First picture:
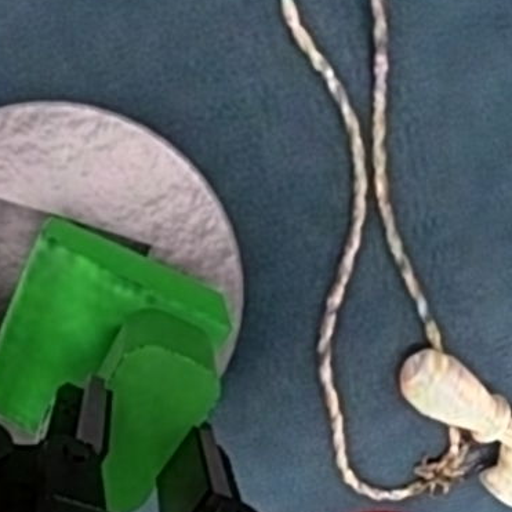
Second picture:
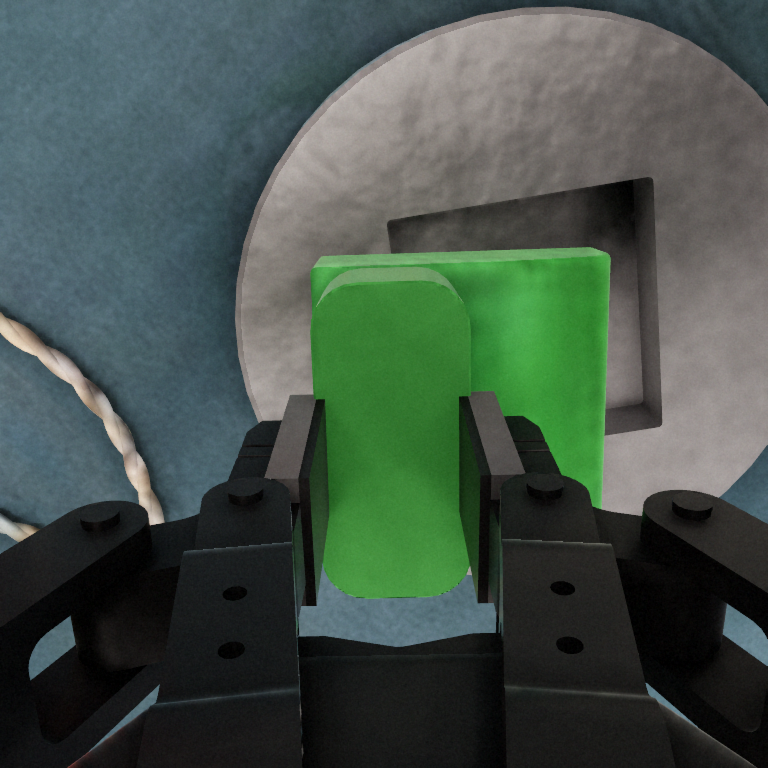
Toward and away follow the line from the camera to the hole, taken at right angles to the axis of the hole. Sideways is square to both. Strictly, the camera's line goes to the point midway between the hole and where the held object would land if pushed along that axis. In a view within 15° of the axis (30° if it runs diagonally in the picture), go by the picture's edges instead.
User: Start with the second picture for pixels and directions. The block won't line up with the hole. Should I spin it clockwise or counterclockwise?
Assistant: Spin it 7.4° counterclockwise.

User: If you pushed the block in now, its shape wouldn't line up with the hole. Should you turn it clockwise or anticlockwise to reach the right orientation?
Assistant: Turn it anticlockwise.

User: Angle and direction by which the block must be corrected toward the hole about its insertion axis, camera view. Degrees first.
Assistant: 7.4° counterclockwise

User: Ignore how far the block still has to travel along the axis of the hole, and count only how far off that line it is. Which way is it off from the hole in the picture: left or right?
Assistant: Left

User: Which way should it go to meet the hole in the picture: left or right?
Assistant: Right

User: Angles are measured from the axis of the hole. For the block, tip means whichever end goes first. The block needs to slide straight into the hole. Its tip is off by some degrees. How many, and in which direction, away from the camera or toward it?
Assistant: 7.5 degrees, away from the camera.

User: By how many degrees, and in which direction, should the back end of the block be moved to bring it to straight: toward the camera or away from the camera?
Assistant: 7.5°, away from the camera

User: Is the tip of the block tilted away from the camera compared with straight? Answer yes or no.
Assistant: yes
